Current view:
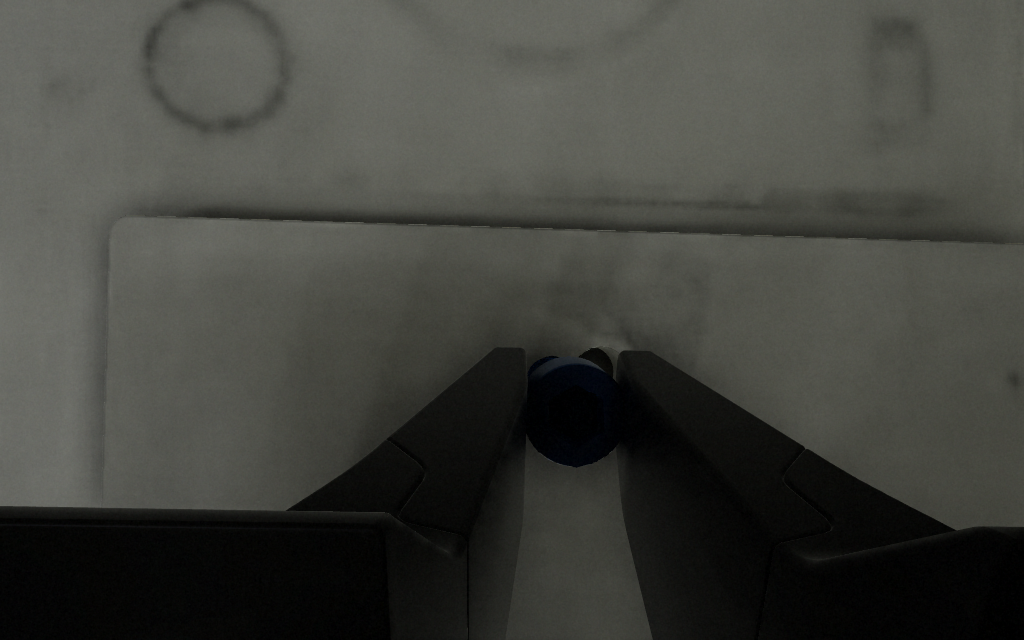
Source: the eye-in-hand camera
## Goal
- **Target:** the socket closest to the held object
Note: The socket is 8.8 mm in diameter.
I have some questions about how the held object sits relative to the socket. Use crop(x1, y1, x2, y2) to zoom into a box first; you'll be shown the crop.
crop(390, 200, 680, 490)
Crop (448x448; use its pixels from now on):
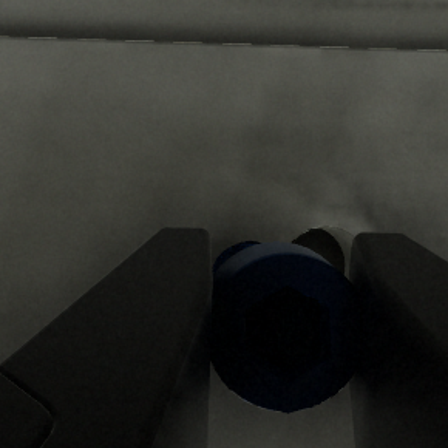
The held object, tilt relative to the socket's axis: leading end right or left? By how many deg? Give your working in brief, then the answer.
Leading end at [249, 281]
20 mm back along its center line: [274, 316]
If it were straight, that would be at [276, 295]
The difference has a component of 1.3 px left
At about 11.91 px/mm, that's 1.3 / 11.91 = 0.1 mm
Its rear end leans asin(0.1 / 20) = 0° that way
So: 0°
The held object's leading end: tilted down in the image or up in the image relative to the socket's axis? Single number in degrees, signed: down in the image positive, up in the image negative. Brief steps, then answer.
Leading end at [249, 281]
20 mm back along its center line: [274, 316]
If it were straight, that would be at [276, 295]
The difference has a component of 21.0 px down in the image
At about 12.0 px/mm, that's 21.0 / 12.0 = 1.8 mm
Its rear end leans asin(1.8 / 20) = 5° that way, so its leading end points up in the image
So: -5
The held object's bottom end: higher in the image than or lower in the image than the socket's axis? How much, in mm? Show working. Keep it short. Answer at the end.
Leading end at [249, 281], socket at [326, 271]
Gap along the axis ≈ 1.7 mm
Pushed straight in, it lands at [247, 280]
Its miss has a component of 8.3 px down in the image
Scale that way ≈ 10.03 px/mm
Offset = 8.3 / 10.03 = 0.8 mm
So: 0.8 mm lower
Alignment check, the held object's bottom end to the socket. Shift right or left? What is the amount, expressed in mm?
7.9 mm right
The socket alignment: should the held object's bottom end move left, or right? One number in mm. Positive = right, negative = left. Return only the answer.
7.9
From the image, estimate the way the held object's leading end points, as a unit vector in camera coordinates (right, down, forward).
[-0.06, -0.07, 1.00]
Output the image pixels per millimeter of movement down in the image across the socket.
10.0
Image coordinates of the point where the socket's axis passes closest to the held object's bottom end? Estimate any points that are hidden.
[329, 272]
